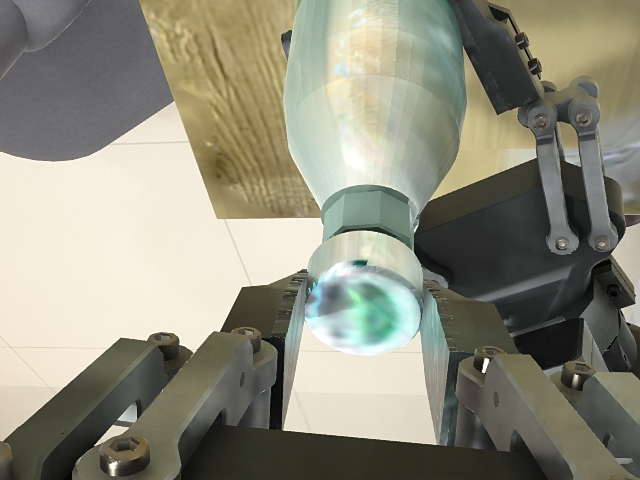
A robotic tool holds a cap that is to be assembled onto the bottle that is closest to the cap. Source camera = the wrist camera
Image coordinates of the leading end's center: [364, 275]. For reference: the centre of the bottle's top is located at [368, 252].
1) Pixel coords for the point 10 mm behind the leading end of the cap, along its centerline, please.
[363, 302]
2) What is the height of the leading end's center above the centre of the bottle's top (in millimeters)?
9.2 mm
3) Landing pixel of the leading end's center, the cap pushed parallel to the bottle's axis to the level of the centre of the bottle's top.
[365, 248]
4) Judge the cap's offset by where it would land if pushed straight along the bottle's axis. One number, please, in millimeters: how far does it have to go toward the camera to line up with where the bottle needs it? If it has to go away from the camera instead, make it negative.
-1.9 mm
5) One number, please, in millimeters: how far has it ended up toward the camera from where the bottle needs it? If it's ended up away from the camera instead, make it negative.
+1.9 mm
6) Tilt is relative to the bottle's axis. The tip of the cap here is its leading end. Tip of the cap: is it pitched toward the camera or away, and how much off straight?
Away, 13°
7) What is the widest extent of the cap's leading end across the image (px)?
116 px
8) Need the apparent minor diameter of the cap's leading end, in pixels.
88 px
